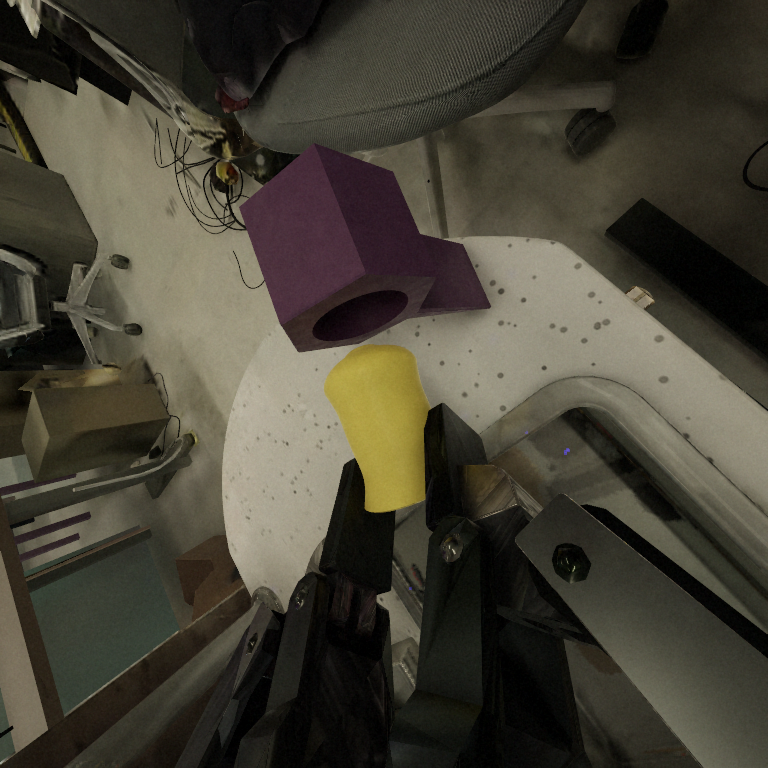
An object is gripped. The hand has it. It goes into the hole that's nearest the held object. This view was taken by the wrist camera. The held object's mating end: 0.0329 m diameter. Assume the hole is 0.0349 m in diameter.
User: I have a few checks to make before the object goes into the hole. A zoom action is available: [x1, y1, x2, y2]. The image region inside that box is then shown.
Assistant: [180, 160, 540, 520]
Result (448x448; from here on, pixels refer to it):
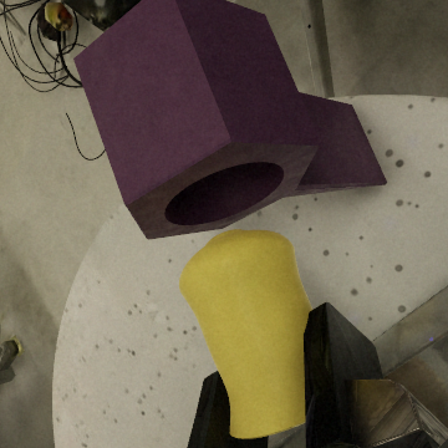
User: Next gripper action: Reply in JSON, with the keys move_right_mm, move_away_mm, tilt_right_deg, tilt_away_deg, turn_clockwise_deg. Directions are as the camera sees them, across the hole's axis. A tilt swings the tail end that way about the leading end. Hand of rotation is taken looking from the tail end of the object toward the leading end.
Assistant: {"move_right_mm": 4.2, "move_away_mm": -0.4, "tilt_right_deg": 0, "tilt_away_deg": 0, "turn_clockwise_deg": 0}
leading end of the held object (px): [224, 235]
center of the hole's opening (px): [225, 197]
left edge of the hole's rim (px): [167, 219]
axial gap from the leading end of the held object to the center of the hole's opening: 9.8 mm
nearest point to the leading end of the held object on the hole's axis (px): [238, 229]
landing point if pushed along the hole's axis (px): [211, 203]
